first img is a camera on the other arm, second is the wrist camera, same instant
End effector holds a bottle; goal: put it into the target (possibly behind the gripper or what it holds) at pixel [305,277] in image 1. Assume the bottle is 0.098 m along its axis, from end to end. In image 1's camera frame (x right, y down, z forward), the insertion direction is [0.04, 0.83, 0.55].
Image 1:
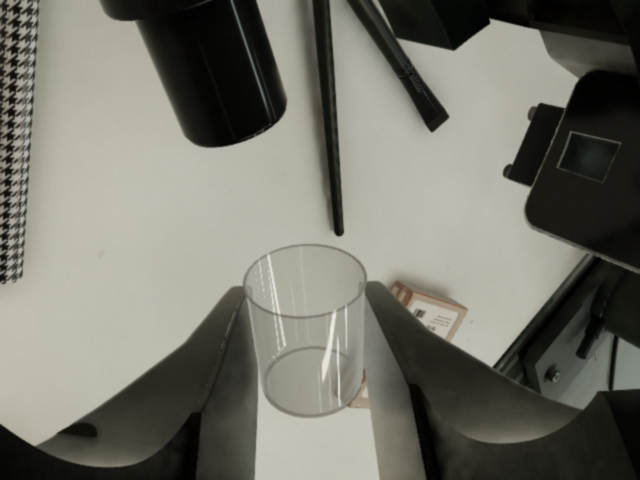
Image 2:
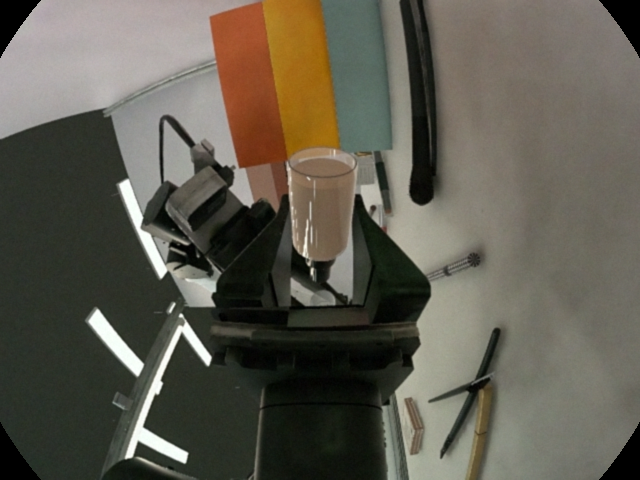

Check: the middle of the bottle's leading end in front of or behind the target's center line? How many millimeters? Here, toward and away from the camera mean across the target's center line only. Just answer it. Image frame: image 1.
5.7 mm in front
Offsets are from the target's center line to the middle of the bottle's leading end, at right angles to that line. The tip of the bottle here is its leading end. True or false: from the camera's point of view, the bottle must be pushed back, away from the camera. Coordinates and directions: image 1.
True
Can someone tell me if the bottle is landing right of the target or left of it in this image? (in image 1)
It's landing left of it.
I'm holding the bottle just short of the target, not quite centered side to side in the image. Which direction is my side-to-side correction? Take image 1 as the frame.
Rightward.
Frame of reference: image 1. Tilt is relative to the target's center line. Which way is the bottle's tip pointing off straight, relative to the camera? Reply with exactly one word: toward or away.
away
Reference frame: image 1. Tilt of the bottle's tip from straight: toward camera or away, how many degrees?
Away, 3°
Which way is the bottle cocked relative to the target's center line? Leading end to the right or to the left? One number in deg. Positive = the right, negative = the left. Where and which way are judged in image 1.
+13
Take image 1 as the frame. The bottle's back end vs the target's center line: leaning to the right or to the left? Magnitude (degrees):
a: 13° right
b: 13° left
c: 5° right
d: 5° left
b
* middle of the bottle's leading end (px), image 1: (237, 121)
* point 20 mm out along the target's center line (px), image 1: (298, 181)
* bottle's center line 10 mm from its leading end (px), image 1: (214, 59)
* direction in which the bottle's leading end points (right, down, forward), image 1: [0.26, 0.77, 0.59]
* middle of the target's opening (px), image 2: (322, 301)
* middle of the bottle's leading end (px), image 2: (320, 275)
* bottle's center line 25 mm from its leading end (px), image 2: (320, 253)
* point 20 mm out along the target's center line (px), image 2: (321, 293)
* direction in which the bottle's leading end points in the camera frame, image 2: [-0.01, 0.71, 0.70]
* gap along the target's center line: 33.8 mm
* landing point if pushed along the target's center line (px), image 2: (322, 291)
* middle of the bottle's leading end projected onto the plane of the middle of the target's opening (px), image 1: (258, 301)
